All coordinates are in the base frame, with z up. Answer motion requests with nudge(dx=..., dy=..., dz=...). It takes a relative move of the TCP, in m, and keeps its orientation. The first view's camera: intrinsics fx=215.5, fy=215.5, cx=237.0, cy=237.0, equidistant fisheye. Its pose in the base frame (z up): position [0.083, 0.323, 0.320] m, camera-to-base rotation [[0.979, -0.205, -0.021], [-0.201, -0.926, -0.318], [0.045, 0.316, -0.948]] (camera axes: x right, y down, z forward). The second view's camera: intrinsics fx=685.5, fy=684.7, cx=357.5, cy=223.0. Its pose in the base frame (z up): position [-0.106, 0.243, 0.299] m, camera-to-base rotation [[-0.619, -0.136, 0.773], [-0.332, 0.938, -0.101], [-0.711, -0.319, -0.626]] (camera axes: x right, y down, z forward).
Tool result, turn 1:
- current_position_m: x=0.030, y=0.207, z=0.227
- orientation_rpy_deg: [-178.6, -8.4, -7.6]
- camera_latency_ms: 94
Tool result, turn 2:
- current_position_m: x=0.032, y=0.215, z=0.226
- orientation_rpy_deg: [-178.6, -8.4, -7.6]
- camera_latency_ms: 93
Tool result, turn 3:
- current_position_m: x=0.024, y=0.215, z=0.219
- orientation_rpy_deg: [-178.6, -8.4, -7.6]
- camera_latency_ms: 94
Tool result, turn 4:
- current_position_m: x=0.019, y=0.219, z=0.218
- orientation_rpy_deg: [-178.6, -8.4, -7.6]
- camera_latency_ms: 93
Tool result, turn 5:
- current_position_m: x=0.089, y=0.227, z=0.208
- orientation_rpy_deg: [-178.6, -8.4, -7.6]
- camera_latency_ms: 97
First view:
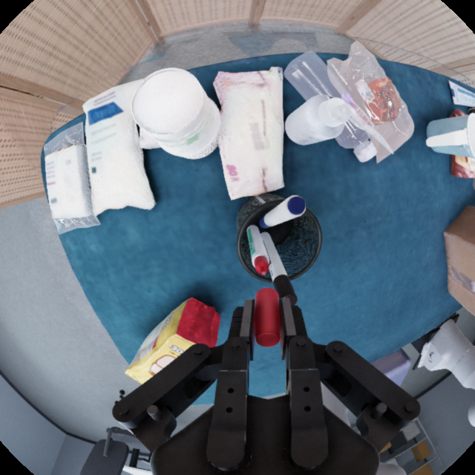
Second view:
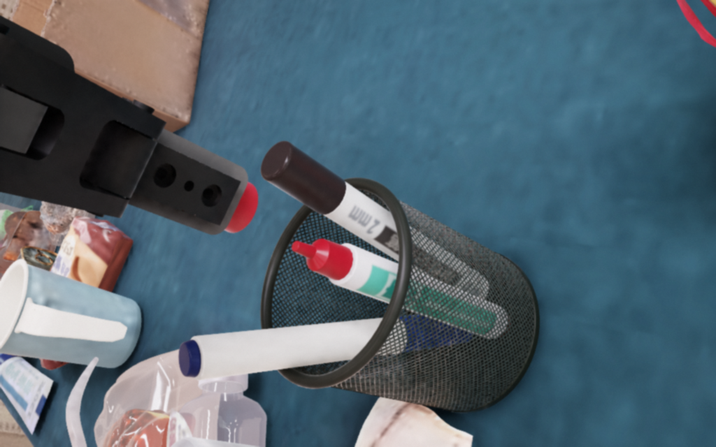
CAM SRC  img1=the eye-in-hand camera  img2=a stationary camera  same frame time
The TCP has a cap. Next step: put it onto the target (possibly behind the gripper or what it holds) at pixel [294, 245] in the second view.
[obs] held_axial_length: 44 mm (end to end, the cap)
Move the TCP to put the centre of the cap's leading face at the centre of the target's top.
nudge(dx=0.003, dy=0.005, dz=-0.028)
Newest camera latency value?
97 ms
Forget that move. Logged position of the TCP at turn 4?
x=0.019, y=0.219, z=0.218
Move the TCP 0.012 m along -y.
nudge(dx=0.000, dy=-0.012, dz=0.000)
